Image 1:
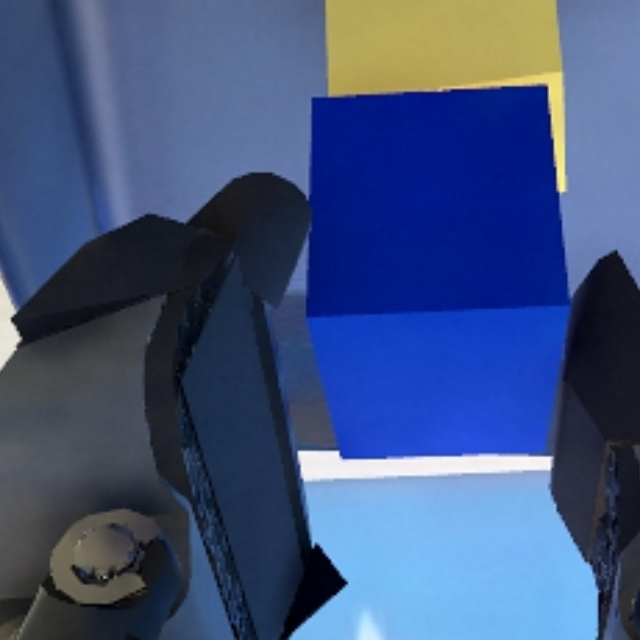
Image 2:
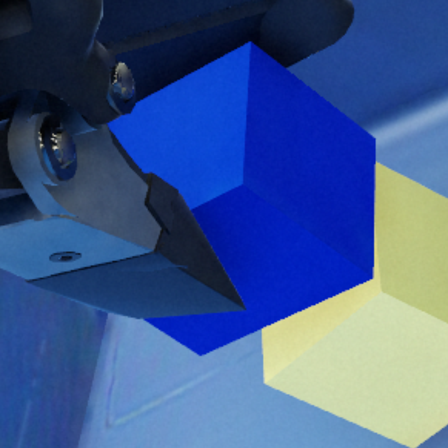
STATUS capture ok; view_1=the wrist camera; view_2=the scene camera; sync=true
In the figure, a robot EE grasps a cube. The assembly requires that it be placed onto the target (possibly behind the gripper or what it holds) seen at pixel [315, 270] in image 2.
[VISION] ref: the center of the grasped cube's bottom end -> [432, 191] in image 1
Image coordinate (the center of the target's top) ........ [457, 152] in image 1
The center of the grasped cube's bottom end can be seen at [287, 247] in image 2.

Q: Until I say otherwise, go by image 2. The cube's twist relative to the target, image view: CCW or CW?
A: CW
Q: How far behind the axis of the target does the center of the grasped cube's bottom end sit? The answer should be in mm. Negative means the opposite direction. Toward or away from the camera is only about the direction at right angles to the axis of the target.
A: 4
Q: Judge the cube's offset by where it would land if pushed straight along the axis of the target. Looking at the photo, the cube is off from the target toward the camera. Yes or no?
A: No
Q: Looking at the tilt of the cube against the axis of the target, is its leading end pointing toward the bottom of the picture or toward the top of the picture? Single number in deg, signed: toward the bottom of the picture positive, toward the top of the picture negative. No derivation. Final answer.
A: 7
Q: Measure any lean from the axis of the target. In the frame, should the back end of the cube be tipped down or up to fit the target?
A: down
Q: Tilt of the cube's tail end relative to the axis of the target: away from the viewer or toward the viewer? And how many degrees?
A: toward, 7°
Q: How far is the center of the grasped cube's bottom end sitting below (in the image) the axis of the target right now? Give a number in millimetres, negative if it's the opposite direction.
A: -1
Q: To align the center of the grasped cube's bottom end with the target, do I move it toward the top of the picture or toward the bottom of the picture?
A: down
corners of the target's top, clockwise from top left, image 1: [327, 103], [564, 71], [566, 193], [372, 216]
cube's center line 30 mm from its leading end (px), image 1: [440, 393]
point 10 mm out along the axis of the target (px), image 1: [461, 222]
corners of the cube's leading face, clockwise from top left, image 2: [209, 219], [375, 138], [373, 278], [200, 356]
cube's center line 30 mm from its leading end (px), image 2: [158, 156]
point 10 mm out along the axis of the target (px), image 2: [266, 246]
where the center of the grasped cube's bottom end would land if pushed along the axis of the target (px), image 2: [308, 258]
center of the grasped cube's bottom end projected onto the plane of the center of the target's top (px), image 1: [431, 162]
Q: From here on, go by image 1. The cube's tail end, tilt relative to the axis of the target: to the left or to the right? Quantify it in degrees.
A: 0°
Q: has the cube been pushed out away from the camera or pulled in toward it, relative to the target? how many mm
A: pushed out away from the camera, 2 mm
